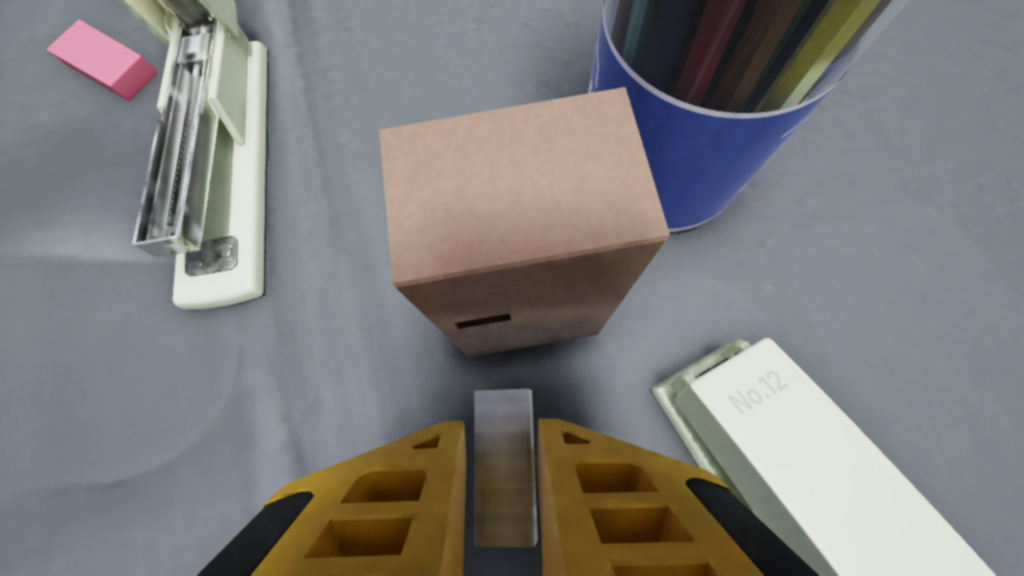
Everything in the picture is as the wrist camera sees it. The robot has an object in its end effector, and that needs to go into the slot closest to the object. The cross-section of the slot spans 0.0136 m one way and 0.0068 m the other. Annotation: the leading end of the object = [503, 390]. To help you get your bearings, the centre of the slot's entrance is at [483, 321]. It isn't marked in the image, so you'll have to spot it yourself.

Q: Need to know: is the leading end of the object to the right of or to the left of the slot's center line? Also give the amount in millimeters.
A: right, 2.2 mm

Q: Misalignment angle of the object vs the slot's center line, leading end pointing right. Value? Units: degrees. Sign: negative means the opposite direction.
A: 7.9

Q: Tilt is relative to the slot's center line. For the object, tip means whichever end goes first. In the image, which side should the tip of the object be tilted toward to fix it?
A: Left

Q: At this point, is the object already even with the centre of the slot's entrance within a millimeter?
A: no

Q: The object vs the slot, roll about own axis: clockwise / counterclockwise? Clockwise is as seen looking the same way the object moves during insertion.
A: counterclockwise

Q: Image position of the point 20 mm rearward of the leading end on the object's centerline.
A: [504, 483]

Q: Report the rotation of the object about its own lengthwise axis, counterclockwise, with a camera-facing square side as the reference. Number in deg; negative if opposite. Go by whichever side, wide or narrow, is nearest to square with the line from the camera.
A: 10.5

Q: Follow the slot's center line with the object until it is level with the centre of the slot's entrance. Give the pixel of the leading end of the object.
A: [492, 320]

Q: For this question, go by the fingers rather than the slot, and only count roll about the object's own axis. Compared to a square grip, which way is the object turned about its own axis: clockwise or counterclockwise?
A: counterclockwise

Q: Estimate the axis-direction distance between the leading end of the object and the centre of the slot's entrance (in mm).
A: 17.1 mm

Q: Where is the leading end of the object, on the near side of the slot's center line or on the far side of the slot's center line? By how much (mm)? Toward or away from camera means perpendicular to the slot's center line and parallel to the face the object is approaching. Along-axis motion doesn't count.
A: far side, 0.3 mm

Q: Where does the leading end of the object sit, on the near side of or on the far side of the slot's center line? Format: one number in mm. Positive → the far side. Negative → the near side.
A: 0.3
